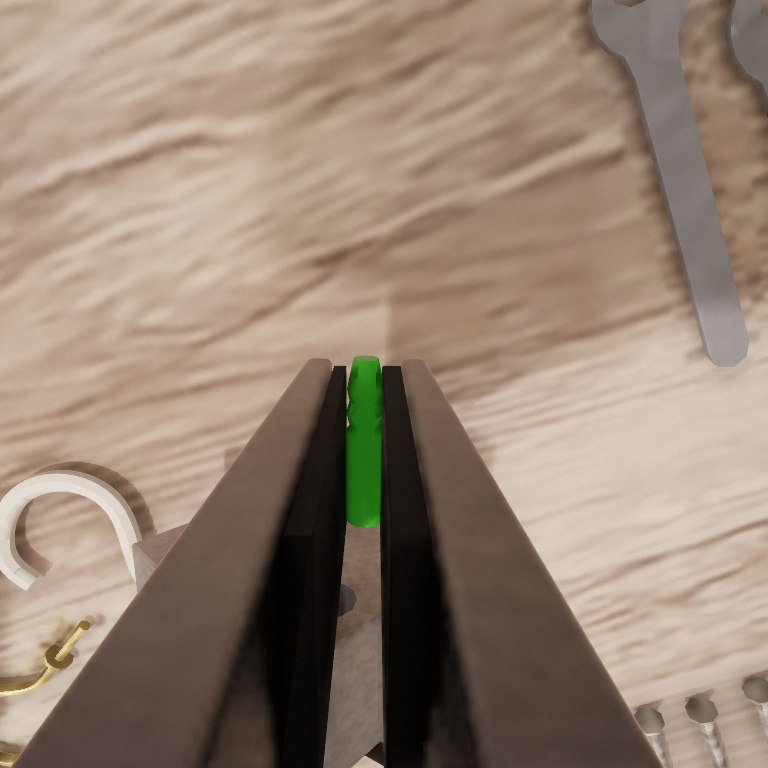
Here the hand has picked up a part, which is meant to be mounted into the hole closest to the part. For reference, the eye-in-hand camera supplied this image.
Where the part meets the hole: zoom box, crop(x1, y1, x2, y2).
crop(140, 320, 520, 700)
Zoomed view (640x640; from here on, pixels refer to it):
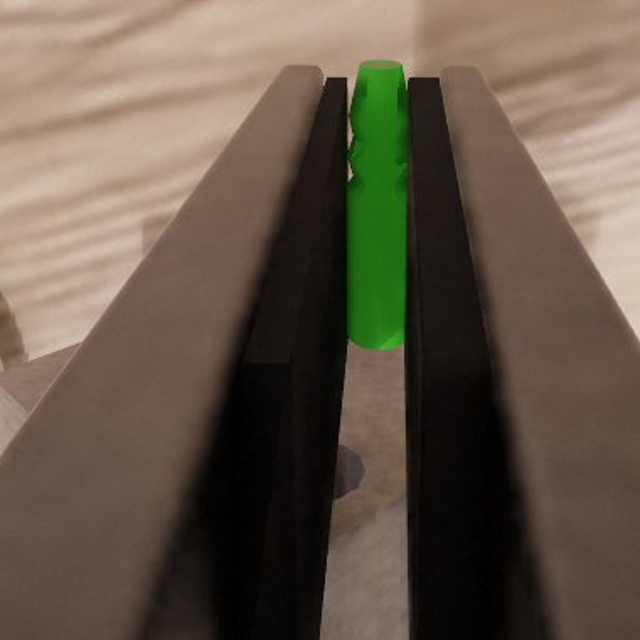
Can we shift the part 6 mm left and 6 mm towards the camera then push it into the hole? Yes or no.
Yes. It's already straight, so go ahead.
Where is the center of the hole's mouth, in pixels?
(317, 470)
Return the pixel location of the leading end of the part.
(379, 332)
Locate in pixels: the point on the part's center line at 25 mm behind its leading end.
(380, 95)
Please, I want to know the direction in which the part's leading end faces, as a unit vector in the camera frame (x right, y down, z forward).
[-0.01, 0.96, 0.28]
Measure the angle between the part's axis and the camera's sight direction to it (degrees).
60 degrees
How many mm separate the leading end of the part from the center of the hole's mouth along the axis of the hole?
12 mm
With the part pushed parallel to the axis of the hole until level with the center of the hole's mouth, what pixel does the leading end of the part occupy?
(378, 431)
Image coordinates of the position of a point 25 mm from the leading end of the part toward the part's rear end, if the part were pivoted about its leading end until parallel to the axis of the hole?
(381, 94)
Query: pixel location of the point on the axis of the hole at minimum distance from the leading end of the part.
(316, 366)
